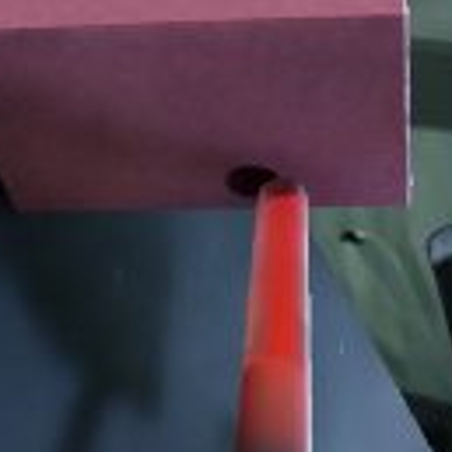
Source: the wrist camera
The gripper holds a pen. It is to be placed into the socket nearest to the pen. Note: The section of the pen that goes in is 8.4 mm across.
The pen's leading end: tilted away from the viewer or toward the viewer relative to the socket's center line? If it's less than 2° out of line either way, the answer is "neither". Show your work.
If it were straight, the pen would be seen about 57° from end-on
It's seen about 30° from end-on
Its back end leans 57 - 30 = 27° toward the viewer, so its leading end points away from the viewer
So: Away
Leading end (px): (282, 193)
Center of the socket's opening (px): (253, 182)
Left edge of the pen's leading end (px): (259, 191)
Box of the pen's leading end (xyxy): [259, 173, 306, 212]
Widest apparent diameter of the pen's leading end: 46 px
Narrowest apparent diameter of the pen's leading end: 39 px
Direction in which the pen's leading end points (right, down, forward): [0.02, -0.49, 0.87]
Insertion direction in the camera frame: [0.04, -0.84, 0.55]
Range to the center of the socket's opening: 20.4 cm
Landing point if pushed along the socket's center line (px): (283, 185)
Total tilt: 27°
